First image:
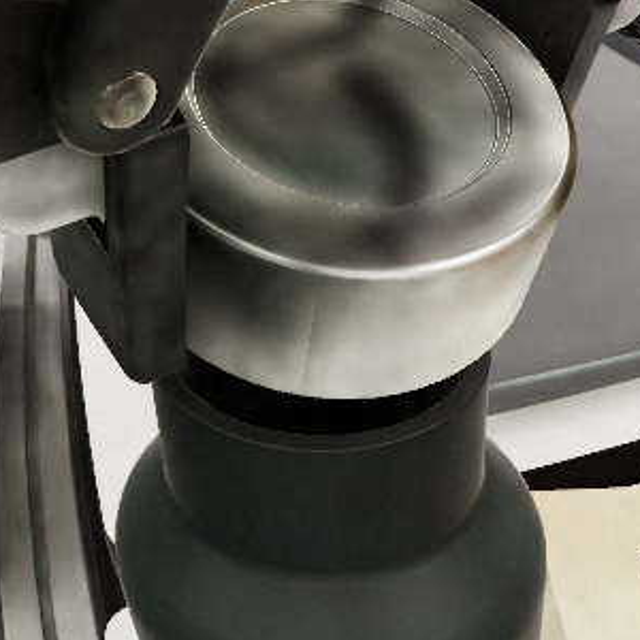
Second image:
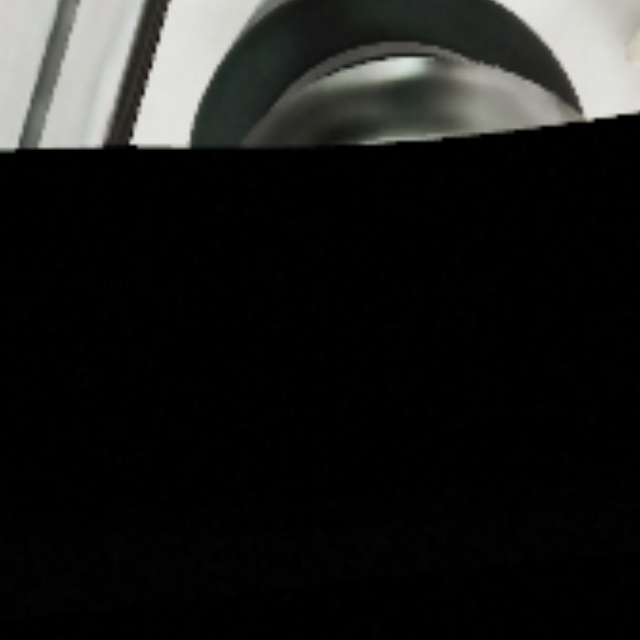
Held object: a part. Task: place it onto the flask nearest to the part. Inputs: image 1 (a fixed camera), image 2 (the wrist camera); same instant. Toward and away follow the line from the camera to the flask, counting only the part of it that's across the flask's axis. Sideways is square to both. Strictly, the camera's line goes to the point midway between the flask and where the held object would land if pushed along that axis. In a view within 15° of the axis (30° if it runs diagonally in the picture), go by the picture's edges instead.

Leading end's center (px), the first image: (322, 212)
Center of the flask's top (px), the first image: (318, 333)
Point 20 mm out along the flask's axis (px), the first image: (318, 201)
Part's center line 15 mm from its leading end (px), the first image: (340, 125)
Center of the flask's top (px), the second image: (407, 217)
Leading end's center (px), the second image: (421, 245)
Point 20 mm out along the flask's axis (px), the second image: (418, 246)
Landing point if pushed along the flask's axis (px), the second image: (410, 219)
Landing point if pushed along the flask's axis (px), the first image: (322, 333)

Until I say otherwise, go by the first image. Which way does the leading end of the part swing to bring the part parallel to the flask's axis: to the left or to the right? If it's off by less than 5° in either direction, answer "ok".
Right

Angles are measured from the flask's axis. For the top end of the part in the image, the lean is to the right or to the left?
right

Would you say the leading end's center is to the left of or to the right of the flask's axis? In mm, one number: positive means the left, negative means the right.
-1

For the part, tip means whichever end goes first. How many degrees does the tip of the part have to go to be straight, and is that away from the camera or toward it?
20°, toward the camera

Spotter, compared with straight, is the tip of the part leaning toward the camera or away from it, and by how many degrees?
Away from the camera, 20°

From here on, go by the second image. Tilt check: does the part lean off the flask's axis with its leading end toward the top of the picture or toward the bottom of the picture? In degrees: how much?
21° up
